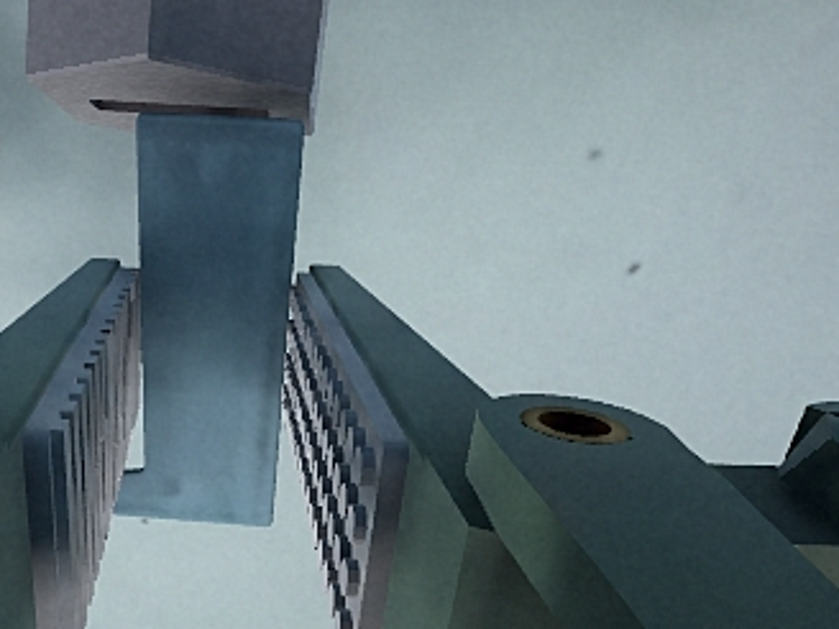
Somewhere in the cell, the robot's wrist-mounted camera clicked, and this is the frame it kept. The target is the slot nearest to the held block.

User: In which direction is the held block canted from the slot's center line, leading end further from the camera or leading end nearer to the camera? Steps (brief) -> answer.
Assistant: If it were straight, the held block would be seen about 77° from end-on
It's seen about 94° from end-on
Its rear end leans 94 - 77 = 17° further from the camera, so its leading end points nearer to the camera
So: Nearer
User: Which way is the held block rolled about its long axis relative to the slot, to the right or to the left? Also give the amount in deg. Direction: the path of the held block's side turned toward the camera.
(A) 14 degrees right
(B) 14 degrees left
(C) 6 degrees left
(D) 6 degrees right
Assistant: D
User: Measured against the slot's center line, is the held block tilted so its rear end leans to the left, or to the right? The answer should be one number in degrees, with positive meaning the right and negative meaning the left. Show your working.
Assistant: Leading end at (220, 113)
50 mm back along its center line: (197, 444)
If it were straight, that would be at (187, 475)
The difference has a component of 10.0 px to the right
At about 6.33 px/mm, that's 10.0 / 6.33 = 1.6 mm
Its rear end leans asin(1.6 / 50) = 2° that way, so its leading end points to the left
So: 2
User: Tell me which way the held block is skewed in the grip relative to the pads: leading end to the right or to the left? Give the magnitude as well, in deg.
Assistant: Right, 2 degrees
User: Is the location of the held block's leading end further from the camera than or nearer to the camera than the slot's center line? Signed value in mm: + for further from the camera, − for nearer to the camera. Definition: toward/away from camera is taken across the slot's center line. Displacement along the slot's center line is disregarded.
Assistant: -15.2
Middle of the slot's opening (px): (179, 109)
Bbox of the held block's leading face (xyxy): [135, 107, 305, 120]
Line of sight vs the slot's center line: 77 degrees
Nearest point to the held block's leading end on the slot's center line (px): (177, 135)
